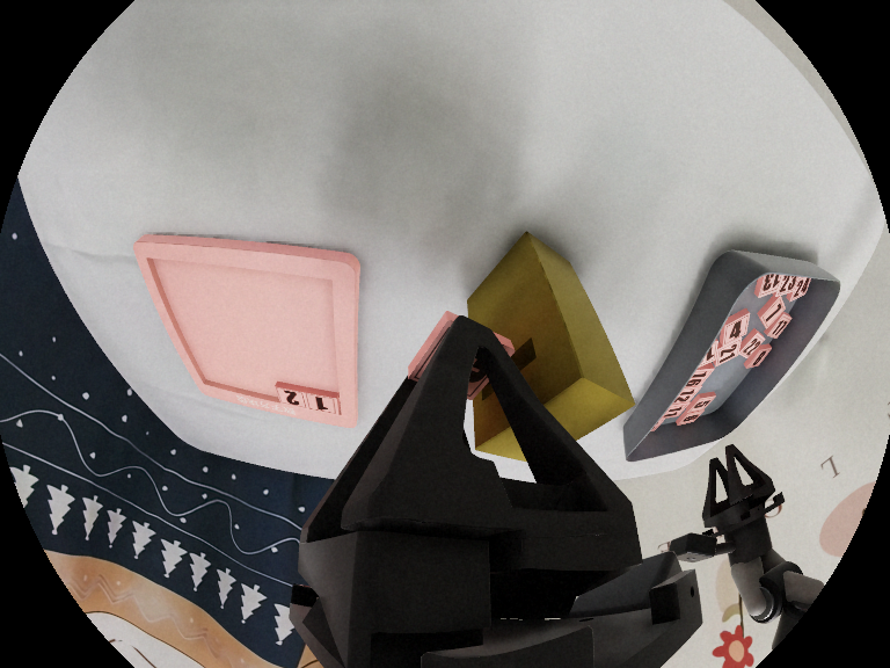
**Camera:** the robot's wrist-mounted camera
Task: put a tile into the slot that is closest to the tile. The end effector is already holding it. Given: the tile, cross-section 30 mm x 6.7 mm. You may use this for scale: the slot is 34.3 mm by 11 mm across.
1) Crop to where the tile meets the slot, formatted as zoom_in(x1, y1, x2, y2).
zoom_in(380, 290, 560, 470)
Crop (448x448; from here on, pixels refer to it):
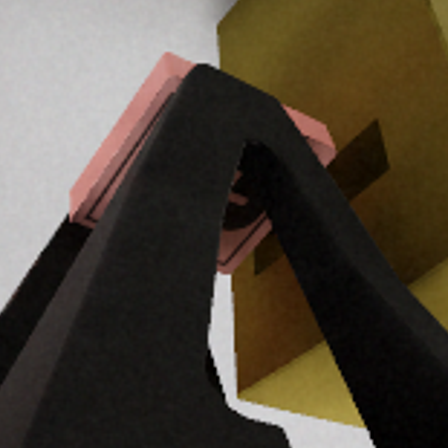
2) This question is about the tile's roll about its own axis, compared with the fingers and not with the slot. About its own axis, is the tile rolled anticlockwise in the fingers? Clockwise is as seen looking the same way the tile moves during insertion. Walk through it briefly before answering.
Across its leading end, its midline runs from (225, 262) to (333, 138)
Square in the fingers, that would run from (223, 249) to (337, 151)
So it's rolled about 11° anticlockwise
=> Yes
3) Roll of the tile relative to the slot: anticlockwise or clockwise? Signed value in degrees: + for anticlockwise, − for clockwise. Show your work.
Across its leading end, its midline runs from (225, 262) to (333, 138)
Matched to the slot, that would run from (223, 249) to (337, 151)
So it's rolled about 11° anticlockwise
=> 11
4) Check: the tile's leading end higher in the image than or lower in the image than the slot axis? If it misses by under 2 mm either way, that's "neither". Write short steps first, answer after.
Leading end at (277, 204), slot at (314, 201)
Gap along the axis ≈ 7.1 mm
Pushed straight in, it lands at (310, 217)
Its miss has a component of 16.2 px toward the bottom of the picture
Scale that way ≈ 6.01 px/mm
Offset = 16.2 / 6.01 = 2.7 mm
=> Lower
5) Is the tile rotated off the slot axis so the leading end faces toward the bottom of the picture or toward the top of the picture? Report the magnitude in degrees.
1° up
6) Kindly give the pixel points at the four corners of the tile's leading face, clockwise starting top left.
(327, 125), (339, 152), (228, 276), (222, 248)
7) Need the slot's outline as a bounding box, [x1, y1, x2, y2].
[251, 117, 390, 277]
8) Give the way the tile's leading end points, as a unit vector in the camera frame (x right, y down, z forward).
[0.85, 0.36, 0.38]
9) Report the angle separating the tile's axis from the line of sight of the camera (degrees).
57
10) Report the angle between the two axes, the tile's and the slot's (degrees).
1
